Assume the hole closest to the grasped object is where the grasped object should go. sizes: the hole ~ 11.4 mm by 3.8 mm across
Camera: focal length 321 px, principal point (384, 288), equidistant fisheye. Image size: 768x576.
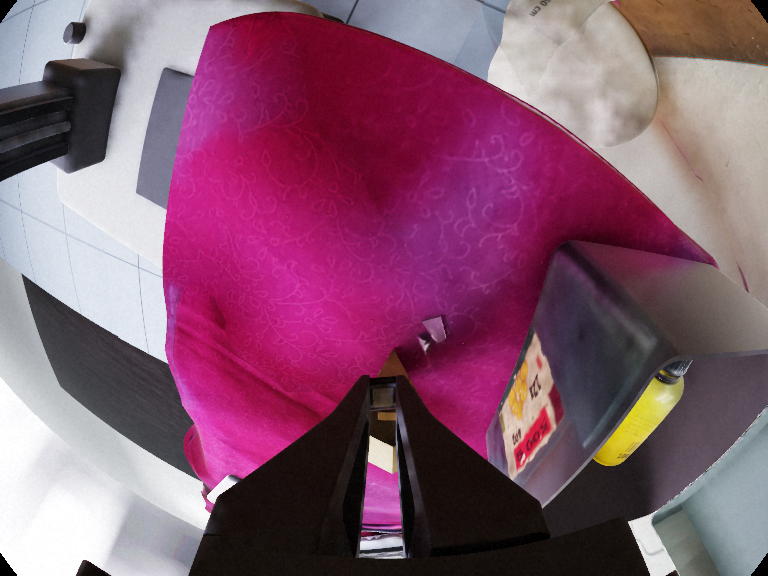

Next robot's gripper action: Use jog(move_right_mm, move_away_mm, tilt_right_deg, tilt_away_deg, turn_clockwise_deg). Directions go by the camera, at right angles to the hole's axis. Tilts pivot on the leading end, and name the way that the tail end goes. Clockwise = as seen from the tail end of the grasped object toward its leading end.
jog(3.9, -2.0, 0, -1, 7)
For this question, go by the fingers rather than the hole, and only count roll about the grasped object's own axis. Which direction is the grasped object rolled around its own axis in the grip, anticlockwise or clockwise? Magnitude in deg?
7° anticlockwise
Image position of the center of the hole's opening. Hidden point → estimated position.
(392, 416)
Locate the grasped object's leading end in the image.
(382, 407)
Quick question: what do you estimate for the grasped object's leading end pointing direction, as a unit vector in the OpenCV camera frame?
[0.01, 0.86, 0.50]
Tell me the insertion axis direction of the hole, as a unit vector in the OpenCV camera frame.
[0.01, 0.86, 0.52]
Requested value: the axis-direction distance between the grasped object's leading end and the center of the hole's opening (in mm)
3.0
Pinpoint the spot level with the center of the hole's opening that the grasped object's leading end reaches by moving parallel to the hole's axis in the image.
(382, 412)
